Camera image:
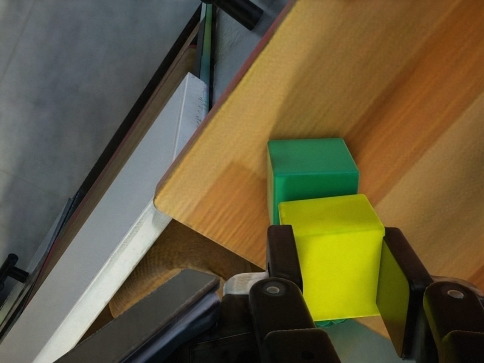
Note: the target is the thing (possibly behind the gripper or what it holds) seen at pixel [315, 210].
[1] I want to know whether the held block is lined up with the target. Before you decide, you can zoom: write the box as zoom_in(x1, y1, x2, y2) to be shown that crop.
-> zoom_in(190, 110, 430, 350)
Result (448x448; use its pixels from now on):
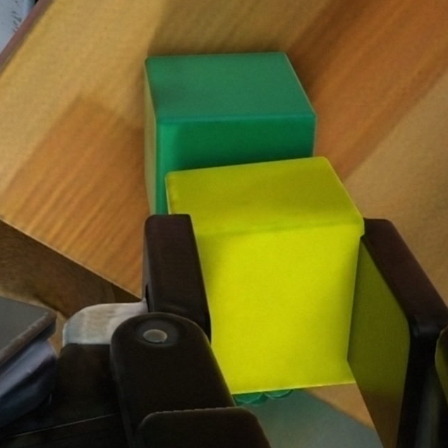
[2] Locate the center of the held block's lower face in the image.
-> (250, 236)
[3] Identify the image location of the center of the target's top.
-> (234, 187)
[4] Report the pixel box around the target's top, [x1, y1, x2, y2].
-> [156, 114, 317, 254]
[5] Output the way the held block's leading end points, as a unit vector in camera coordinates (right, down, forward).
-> [0.01, -0.31, 0.95]
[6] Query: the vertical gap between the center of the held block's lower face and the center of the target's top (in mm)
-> 6.1 mm
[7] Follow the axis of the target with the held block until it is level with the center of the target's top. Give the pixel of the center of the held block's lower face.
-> (245, 218)
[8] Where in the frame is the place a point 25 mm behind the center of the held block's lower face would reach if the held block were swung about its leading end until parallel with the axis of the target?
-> (276, 321)
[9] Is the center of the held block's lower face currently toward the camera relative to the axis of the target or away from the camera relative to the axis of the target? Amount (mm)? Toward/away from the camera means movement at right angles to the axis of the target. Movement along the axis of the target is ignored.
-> away, 7.5 mm
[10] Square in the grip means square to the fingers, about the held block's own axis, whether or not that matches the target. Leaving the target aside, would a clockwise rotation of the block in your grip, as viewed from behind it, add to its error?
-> No
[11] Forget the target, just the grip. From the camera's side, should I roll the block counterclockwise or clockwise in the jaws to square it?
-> clockwise
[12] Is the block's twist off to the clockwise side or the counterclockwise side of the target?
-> counterclockwise
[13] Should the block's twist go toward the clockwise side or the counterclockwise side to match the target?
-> clockwise
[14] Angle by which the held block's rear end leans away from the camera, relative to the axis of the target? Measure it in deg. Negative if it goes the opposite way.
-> -10
